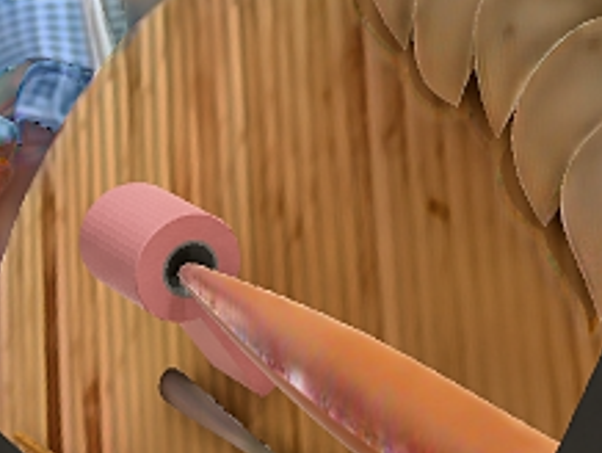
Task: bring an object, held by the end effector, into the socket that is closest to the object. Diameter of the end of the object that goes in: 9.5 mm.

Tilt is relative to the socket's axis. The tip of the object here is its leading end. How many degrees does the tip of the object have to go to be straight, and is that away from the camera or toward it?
6°, toward the camera
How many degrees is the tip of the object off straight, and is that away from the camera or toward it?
6°, away from the camera
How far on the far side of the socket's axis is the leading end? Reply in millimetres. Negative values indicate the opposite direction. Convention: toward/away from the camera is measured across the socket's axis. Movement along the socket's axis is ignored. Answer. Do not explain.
-3.7
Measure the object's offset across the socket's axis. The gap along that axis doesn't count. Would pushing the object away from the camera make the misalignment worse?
No
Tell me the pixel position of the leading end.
[185, 271]
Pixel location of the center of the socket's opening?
[191, 269]
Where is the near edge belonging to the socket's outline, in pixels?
[170, 257]
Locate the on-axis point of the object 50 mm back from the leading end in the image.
[283, 338]
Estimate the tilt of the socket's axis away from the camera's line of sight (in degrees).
39 degrees
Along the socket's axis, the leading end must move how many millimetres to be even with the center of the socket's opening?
3.1 mm
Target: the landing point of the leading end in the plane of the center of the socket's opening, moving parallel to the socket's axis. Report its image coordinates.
[179, 267]
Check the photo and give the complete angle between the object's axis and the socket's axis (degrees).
7 degrees
